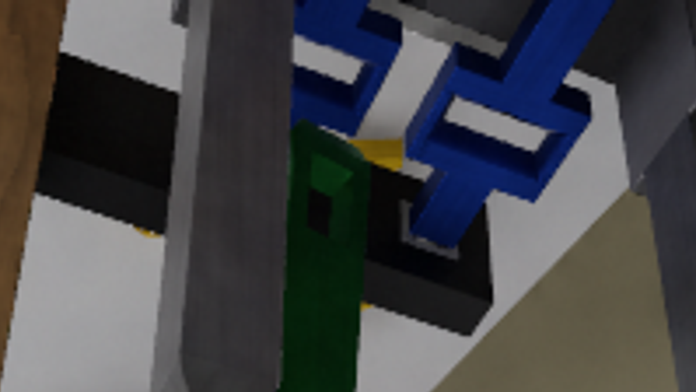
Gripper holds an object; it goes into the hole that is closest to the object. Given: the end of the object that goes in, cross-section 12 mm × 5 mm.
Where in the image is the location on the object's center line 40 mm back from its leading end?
(305, 372)
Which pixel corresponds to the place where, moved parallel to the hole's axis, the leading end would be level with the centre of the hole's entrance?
(327, 54)
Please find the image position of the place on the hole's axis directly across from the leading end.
(304, 148)
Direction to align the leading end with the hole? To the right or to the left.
Left
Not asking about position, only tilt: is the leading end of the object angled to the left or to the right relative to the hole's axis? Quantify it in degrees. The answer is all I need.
Right, 3 degrees
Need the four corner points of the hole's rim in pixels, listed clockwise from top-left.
(258, 23), (375, 67), (354, 109), (239, 68)
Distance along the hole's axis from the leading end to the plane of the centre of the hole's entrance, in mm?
18 mm
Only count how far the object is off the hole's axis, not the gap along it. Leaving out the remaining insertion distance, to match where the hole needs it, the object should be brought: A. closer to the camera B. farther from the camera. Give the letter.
B
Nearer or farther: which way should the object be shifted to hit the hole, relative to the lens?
Farther
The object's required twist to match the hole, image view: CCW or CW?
CCW
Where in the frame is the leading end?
(325, 136)
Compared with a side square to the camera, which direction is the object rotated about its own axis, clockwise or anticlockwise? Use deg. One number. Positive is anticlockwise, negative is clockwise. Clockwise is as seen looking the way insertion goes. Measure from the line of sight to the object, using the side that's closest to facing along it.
-30
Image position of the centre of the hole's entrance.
(307, 67)
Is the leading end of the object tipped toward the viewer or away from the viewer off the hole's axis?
Toward
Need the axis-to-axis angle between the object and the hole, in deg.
7 degrees
